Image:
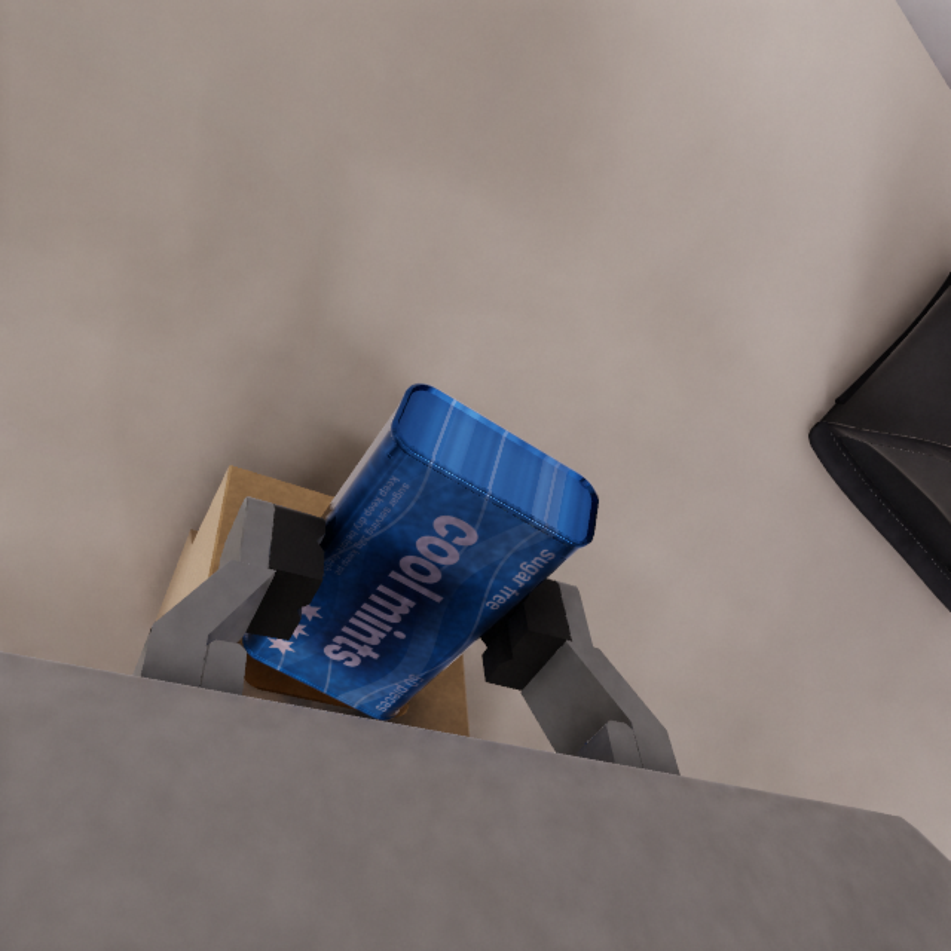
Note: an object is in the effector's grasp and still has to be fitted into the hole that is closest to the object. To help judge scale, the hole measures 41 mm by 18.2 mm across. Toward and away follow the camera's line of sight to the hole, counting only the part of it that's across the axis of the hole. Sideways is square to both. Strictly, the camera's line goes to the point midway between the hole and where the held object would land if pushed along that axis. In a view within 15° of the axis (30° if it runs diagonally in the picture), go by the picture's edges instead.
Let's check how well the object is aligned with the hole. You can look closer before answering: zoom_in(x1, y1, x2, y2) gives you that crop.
zoom_in(50, 370, 590, 910)
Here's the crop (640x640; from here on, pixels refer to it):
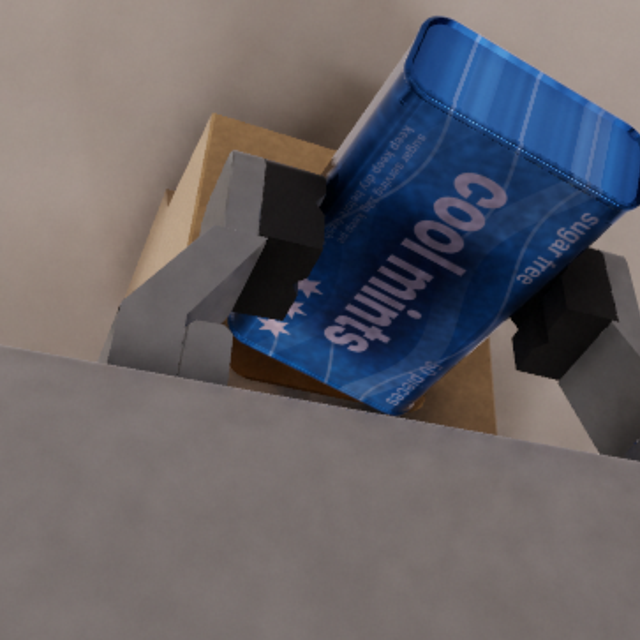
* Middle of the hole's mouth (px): [331, 355]
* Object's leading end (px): [328, 343]
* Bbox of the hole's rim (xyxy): [222, 292, 426, 416]
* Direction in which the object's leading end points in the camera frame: [-0.50, 0.57, 0.65]
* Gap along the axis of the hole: 2.3 mm
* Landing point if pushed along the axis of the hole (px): [324, 349]
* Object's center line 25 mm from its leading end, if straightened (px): [381, 269]
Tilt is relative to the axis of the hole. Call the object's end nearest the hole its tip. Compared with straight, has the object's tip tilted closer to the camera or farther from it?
Farther from the camera.
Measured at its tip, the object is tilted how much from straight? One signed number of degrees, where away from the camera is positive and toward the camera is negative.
+6°
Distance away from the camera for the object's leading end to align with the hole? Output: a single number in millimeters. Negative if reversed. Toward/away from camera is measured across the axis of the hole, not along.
-0.2
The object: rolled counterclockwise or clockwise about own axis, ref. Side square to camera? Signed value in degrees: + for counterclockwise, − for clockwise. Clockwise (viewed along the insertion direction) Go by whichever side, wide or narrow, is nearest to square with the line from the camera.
17
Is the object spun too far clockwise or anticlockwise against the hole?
clockwise
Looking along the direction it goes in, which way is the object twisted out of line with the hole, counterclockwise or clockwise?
It's twisted 15° clockwise out of line.
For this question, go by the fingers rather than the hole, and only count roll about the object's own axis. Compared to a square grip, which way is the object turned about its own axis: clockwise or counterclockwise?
Clockwise
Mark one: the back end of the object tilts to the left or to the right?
right
